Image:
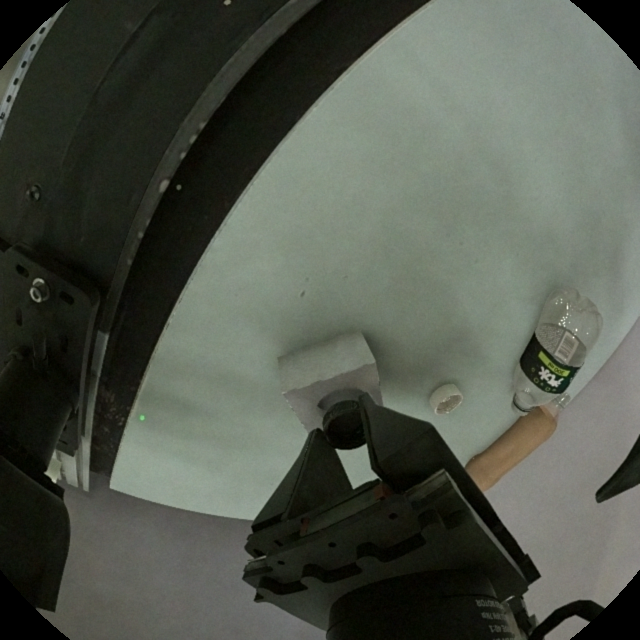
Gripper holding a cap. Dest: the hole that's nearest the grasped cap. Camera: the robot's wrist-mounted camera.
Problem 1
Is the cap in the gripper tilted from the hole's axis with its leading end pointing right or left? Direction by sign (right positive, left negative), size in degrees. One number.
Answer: 0.9

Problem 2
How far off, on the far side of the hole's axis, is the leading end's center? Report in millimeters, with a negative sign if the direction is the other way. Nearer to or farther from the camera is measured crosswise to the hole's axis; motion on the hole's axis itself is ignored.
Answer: 0.2

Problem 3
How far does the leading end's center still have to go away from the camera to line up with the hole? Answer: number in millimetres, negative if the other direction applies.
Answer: -0.2

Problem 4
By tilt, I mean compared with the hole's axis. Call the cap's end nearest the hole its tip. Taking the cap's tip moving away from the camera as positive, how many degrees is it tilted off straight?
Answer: 18.6°

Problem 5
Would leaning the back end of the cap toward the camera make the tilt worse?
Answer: Yes

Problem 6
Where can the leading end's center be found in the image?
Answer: [346, 418]

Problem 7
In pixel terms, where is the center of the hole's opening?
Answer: [342, 404]

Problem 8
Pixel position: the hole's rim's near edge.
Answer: [337, 389]

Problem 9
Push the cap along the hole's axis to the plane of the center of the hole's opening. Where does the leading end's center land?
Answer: [342, 405]
